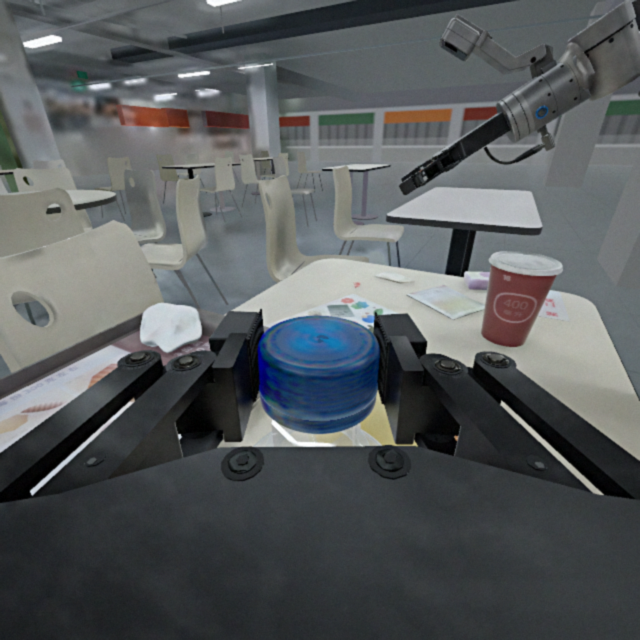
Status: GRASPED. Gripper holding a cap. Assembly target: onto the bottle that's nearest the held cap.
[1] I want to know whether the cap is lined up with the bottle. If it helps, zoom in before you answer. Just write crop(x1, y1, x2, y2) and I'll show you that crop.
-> crop(220, 310, 420, 510)
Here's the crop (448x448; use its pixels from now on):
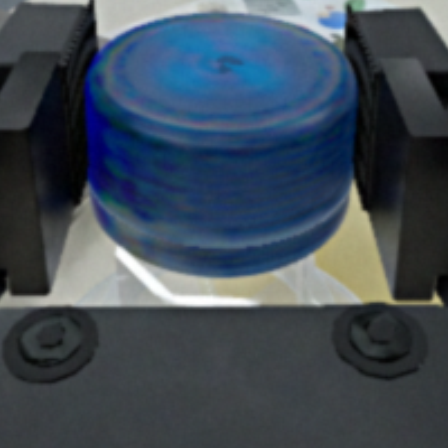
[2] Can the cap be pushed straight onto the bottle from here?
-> Not yet. Tilt the cap's top 3.1 degrees toward the camera, pivoting on its bottom. Then slide it straight on.
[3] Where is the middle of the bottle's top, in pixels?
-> [217, 229]
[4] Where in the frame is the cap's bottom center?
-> [219, 186]
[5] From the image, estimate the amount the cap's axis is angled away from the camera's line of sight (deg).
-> 52.5
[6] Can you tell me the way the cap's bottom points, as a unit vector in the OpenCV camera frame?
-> [-0.02, 0.91, 0.42]
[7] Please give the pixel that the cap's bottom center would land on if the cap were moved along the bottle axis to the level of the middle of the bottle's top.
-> [220, 232]
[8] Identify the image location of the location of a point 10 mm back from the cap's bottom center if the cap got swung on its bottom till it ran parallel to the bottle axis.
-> [219, 119]
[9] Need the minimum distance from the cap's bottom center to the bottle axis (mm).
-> 0.6
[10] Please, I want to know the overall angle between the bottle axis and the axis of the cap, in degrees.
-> 3.3
